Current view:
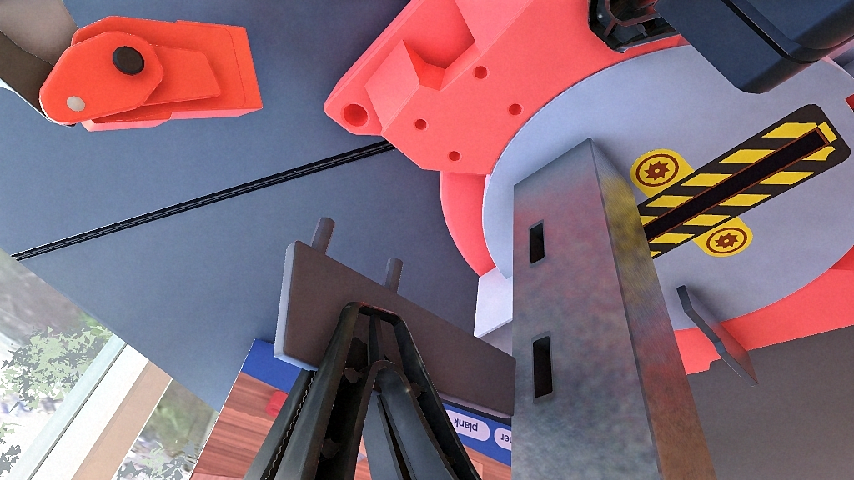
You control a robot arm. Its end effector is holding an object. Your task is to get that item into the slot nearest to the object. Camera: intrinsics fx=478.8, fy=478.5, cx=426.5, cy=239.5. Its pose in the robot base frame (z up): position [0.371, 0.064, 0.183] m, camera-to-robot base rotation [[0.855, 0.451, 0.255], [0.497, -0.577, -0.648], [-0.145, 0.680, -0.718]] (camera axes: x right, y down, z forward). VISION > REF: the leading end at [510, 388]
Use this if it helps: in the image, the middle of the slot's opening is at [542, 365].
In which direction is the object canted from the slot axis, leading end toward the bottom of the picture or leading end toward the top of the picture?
up
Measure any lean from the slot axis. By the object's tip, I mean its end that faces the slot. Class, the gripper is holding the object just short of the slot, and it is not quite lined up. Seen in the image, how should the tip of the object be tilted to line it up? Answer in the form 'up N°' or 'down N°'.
down 7°
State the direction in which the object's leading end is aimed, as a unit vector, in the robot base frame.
[0.97, -0.22, -0.14]
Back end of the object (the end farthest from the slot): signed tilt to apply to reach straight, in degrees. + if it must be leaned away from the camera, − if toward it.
4°
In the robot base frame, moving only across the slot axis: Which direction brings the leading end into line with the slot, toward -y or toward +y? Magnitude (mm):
5.4 mm +y
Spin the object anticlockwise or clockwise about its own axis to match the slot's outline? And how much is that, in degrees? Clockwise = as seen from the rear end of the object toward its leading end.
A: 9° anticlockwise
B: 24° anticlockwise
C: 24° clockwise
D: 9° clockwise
A
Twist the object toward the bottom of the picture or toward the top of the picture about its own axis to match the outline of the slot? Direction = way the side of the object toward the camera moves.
up
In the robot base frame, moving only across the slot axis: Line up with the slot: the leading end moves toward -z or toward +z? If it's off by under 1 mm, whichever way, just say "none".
-z
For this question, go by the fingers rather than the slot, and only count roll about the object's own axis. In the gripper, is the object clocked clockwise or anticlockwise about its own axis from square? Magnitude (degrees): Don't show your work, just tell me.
10° clockwise
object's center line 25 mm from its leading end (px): [439, 354]
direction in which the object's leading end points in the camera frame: [0.74, 0.46, 0.49]
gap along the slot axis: 6.0 mm
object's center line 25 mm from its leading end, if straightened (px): [443, 339]
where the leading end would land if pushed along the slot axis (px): [524, 398]
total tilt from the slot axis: 9°
